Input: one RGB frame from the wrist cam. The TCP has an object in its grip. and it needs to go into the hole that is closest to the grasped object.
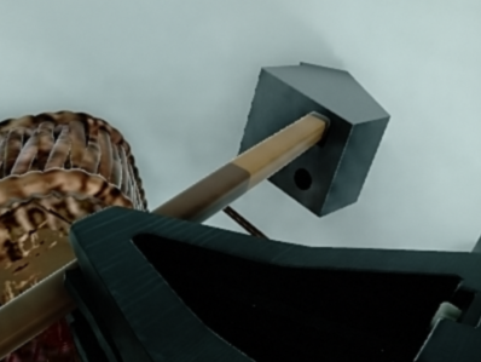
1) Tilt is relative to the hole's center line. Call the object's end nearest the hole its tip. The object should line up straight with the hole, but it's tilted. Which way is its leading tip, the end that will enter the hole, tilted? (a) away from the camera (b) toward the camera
a
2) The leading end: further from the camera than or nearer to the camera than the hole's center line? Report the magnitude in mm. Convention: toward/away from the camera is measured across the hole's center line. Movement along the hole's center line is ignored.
2.4 mm nearer
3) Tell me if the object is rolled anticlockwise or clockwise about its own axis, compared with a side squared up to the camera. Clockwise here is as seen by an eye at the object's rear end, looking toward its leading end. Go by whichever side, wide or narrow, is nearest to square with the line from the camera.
anticlockwise
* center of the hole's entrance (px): [318, 133]
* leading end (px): [319, 123]
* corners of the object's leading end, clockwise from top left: [313, 109], [332, 118], [325, 137], [306, 128]
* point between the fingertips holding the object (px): [91, 251]
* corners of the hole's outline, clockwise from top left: [313, 117], [330, 128], [323, 149], [306, 138]
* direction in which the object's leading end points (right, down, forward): [0.32, -0.34, 0.89]
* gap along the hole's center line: 1.4 mm
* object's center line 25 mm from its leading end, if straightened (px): [270, 133]
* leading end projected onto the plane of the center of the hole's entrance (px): [321, 123]
